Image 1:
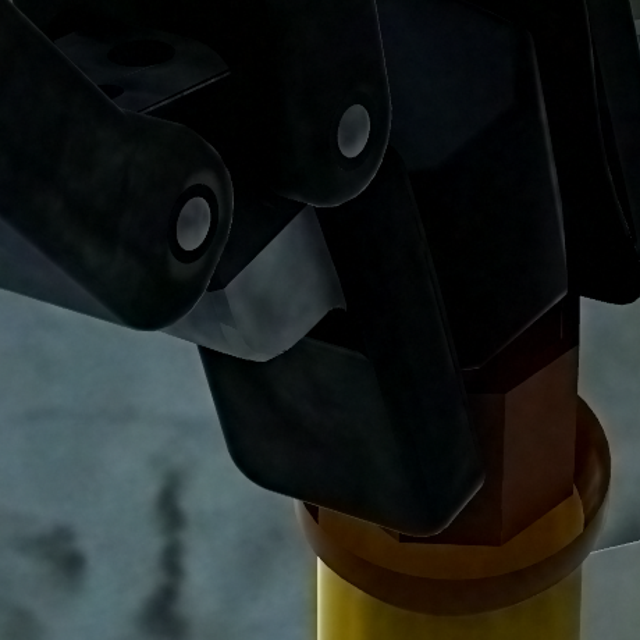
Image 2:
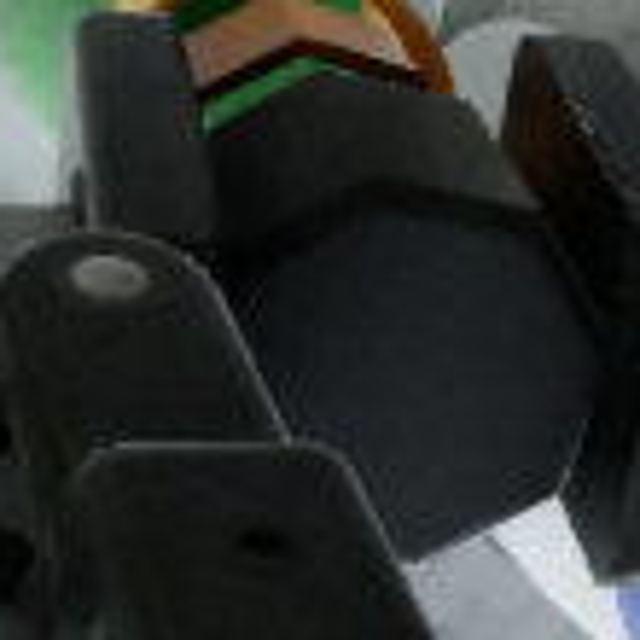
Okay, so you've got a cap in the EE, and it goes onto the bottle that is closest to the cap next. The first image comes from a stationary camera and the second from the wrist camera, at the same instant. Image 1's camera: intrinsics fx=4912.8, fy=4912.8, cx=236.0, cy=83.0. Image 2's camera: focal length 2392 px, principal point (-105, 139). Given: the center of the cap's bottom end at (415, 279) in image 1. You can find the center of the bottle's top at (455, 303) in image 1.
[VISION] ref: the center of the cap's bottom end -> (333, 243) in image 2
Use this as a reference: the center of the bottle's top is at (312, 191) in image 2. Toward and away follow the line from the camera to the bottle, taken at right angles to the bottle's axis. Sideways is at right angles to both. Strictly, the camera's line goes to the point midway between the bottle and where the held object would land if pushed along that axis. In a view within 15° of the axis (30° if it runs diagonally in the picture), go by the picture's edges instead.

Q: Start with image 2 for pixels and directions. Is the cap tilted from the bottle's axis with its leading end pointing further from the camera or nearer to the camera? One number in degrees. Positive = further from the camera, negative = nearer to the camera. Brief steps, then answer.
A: Leading end at (333, 243)
20 mm back along its center line: (391, 378)
If it were straight, that would be at (377, 332)
The difference has a component of 49.4 px further from the camera
At about 15.74 px/mm, that's 49.4 / 15.74 = 3.1 mm
Its tail end leans asin(3.1 / 20) = 9° that way, so its leading end points nearer to the camera
Answer: -9
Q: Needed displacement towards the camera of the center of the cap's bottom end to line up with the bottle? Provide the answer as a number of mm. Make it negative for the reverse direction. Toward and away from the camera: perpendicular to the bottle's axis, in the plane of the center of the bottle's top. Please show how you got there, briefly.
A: Image 2: leading end at (333, 243), bottle at (312, 191)
Image 1: leading end at (415, 279), bottle at (455, 303)
Let g be the gap along the axis, d the offset away from image 2's camera, and s the offset to the right in image 2
s ≈ -0.2 mm
In image 2 it looks 3.8 mm out along the axis: 0.28 g + 0.96 d = 3.8
In image 1 it looks 1.9 mm out along the axis: 0.71 g + 0.02 d - 0.7 s = 1.9
Solving: g = 2.4 mm, d = 3.3 mm
Answer: 3.3
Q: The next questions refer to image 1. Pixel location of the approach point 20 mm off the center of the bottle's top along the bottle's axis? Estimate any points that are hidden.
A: (458, 125)
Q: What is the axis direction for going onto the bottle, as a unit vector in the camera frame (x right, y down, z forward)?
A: [0.02, 0.74, 0.67]
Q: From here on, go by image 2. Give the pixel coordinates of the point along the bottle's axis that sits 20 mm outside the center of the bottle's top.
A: (352, 273)
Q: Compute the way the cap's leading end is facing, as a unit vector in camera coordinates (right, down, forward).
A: [-0.01, -0.37, 0.93]
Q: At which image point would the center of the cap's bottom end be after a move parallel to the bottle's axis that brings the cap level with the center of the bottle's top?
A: (329, 234)
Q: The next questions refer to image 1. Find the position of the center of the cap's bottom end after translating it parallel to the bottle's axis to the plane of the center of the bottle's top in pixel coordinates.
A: (415, 300)
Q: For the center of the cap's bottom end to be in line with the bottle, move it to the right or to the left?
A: Right
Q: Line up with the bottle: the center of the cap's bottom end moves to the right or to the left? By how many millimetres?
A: Right, 3.3 mm
